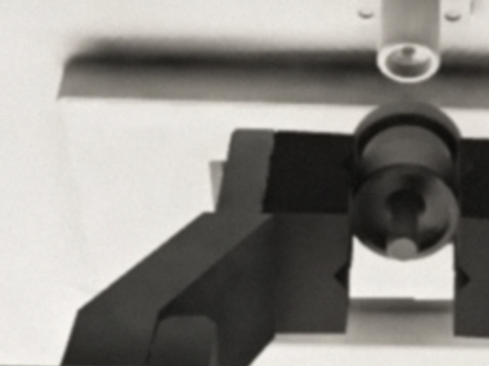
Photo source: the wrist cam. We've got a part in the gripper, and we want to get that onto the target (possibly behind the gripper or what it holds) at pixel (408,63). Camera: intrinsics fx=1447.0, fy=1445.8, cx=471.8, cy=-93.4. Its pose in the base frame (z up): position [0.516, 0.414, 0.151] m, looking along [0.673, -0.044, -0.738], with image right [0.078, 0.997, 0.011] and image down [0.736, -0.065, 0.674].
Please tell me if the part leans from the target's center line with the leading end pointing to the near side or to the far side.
far side
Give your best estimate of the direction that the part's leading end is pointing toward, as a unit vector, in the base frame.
[0.37, -0.04, -0.93]
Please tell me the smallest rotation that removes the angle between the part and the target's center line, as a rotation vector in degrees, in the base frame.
[2, 22, 0]
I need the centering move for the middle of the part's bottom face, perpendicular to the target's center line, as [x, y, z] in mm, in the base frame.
[-1.5, 0.0, 0.0]
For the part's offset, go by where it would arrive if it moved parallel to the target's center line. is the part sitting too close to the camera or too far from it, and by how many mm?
too far from the camera, 1.5 mm
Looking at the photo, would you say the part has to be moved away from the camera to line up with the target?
No
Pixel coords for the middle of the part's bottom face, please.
(407, 149)
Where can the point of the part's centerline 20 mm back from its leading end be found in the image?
(403, 238)
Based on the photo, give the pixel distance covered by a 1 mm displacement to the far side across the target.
5.0
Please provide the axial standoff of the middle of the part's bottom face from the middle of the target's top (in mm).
13.2 mm
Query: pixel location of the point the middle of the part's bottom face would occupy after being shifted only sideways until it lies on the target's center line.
(406, 141)
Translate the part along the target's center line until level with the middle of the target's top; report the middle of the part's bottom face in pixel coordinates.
(409, 70)
